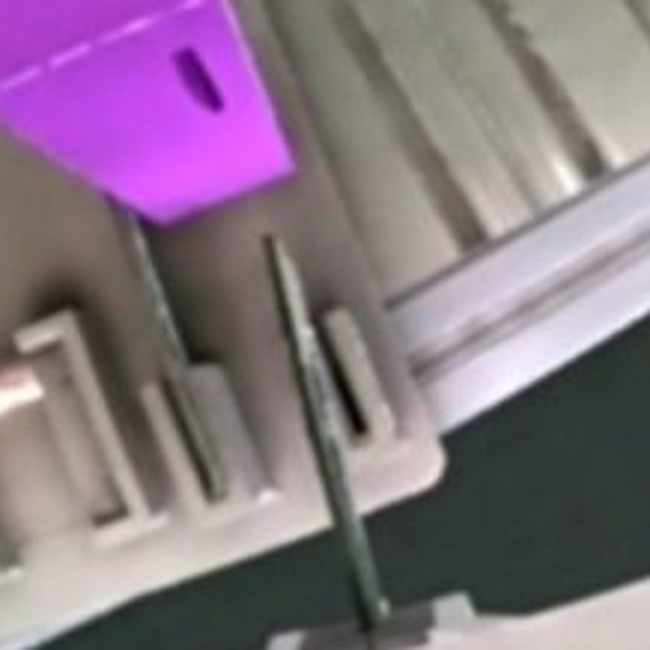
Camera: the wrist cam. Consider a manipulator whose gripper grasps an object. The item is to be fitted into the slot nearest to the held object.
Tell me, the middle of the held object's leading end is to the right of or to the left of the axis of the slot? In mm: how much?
Right, 2.8 mm
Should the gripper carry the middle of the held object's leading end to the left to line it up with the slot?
Yes
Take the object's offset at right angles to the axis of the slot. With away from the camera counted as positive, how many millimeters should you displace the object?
-3.2 mm
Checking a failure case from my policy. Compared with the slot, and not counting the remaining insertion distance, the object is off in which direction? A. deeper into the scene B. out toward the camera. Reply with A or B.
A
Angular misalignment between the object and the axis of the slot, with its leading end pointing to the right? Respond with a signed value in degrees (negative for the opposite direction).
+8
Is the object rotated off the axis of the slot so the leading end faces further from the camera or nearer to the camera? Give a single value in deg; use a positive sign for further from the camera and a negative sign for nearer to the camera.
+2
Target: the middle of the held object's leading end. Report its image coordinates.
[279, 251]
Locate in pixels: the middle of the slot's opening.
[200, 85]
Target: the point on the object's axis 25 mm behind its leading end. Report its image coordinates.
[316, 400]
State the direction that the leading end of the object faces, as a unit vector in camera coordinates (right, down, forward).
[-0.25, -0.96, 0.13]
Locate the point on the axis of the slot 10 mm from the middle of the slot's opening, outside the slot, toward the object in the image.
[219, 138]
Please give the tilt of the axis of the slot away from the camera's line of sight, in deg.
68°
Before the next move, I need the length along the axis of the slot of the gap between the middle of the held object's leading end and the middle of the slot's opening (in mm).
30.7 mm
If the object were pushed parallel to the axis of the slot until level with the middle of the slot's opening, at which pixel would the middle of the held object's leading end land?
[217, 86]
